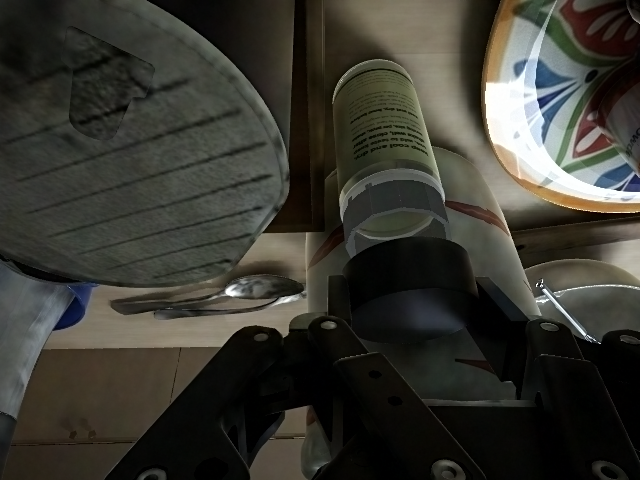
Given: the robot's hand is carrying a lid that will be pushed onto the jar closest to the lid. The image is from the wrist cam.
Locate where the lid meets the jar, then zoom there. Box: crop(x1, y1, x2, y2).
crop(290, 140, 510, 360)
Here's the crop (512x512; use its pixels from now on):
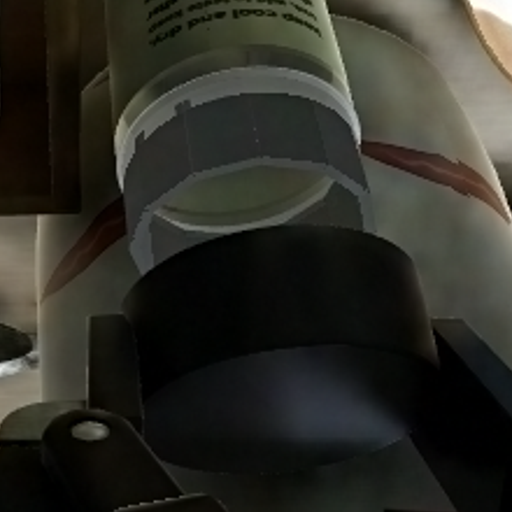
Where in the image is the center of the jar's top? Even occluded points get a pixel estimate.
(253, 241)
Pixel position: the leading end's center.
(265, 308)
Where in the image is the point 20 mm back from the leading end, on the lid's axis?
(284, 419)
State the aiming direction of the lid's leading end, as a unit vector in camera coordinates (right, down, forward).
[-0.03, -0.82, 0.57]
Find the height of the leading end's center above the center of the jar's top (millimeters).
16.1 mm
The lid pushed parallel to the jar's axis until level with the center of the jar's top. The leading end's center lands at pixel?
(252, 233)
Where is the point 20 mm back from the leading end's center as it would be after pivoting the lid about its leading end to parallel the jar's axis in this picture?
(284, 414)
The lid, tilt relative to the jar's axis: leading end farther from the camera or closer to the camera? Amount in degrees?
Closer, 4°
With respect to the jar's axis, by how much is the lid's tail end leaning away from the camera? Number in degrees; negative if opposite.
+4
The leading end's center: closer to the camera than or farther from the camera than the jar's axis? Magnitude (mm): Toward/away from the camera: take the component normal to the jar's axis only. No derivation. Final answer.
Closer, 2.5 mm
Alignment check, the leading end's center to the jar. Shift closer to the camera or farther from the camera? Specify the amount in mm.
Farther, 2.5 mm
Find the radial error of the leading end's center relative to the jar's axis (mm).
2.5 mm
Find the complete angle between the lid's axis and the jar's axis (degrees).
4°
